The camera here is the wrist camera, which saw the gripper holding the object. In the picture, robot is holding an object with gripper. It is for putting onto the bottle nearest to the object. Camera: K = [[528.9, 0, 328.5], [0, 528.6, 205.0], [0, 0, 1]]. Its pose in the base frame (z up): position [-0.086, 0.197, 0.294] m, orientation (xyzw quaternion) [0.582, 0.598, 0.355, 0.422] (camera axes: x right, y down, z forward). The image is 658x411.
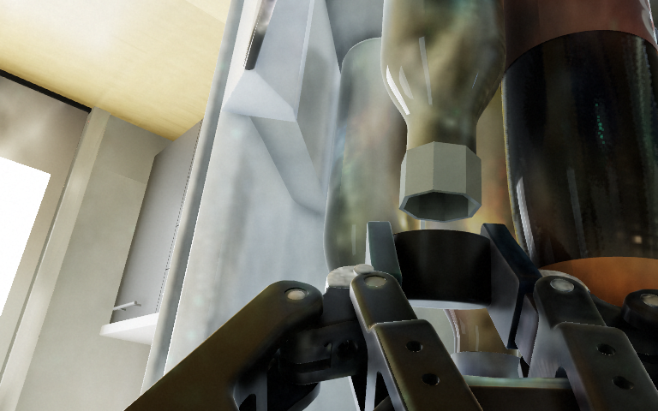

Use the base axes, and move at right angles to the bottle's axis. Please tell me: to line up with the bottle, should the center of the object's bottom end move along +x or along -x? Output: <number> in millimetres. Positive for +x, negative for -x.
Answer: -0.2

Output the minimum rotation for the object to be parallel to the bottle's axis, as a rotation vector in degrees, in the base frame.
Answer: [1, -9, 0]

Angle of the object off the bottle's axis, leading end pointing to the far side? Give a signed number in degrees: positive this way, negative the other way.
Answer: -9

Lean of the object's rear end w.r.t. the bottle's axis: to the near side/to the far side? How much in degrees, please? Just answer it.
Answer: Far side, 9°

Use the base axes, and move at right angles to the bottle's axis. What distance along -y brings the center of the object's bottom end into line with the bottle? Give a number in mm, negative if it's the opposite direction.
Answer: 0.3

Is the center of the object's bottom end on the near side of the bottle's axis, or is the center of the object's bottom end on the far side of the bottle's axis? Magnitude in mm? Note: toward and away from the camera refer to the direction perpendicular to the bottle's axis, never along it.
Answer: Far side, 0.3 mm

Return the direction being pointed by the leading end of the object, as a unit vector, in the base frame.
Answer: [-0.16, -0.02, -0.99]

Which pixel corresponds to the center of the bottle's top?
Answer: (438, 207)

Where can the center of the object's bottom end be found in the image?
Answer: (439, 239)

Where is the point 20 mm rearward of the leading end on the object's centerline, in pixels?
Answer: (438, 305)

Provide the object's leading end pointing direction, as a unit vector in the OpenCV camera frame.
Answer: [0.07, -0.97, 0.24]

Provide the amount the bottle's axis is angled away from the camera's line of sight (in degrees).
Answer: 67°

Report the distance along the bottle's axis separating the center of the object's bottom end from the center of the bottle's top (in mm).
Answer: 10.5 mm

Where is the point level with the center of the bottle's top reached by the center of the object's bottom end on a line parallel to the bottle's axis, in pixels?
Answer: (439, 208)
